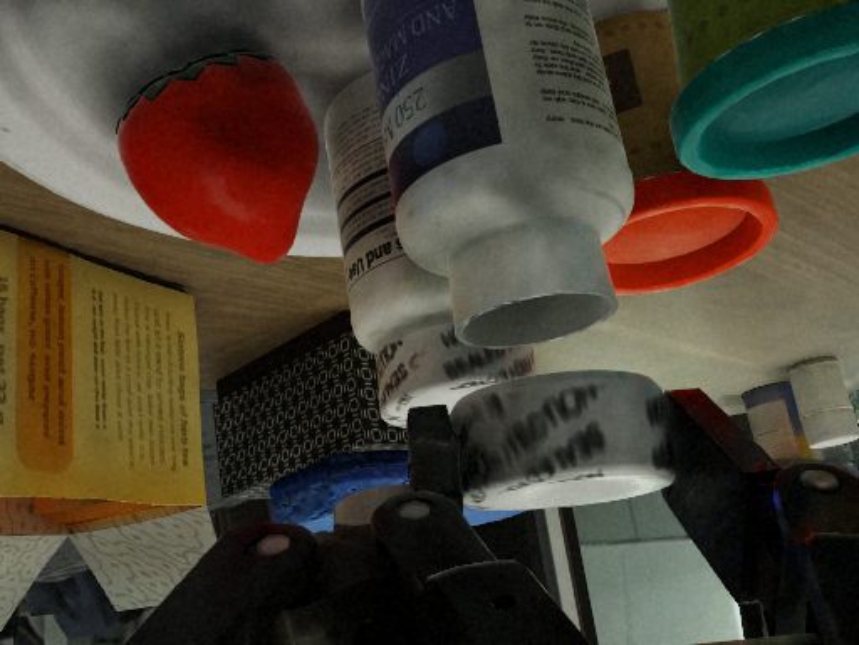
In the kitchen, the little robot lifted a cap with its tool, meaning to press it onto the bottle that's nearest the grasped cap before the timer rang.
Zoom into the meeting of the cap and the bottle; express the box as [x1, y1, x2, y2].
[350, 160, 670, 480]
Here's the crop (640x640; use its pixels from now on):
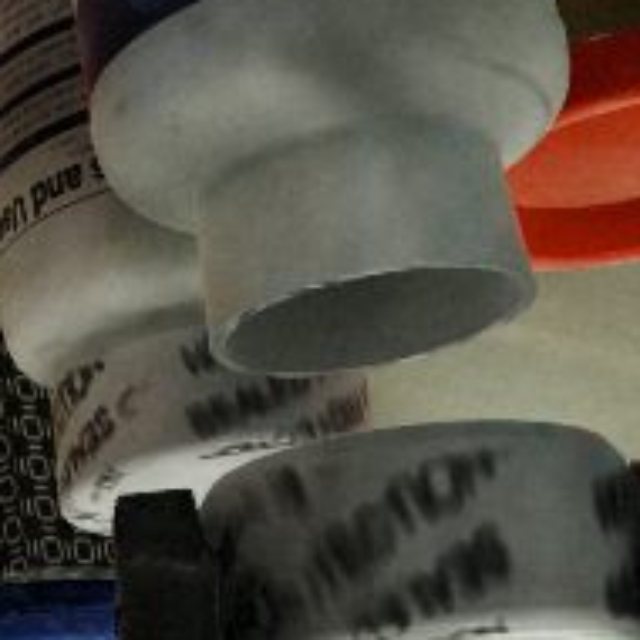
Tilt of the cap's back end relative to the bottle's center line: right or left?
left
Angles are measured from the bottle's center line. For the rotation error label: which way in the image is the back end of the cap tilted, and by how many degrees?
Left, 3.8°
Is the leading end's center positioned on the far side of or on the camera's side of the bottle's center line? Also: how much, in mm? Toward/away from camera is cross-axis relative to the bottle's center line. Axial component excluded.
0 mm
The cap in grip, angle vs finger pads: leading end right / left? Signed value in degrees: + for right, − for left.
-0.2
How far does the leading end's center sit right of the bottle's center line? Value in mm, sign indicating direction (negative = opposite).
+1
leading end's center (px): [408, 473]
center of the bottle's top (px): [372, 324]
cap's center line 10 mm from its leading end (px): [422, 582]
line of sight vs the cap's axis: 77.1°
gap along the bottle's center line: 15 mm
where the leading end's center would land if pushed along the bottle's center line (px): [378, 322]
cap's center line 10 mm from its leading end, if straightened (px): [430, 581]
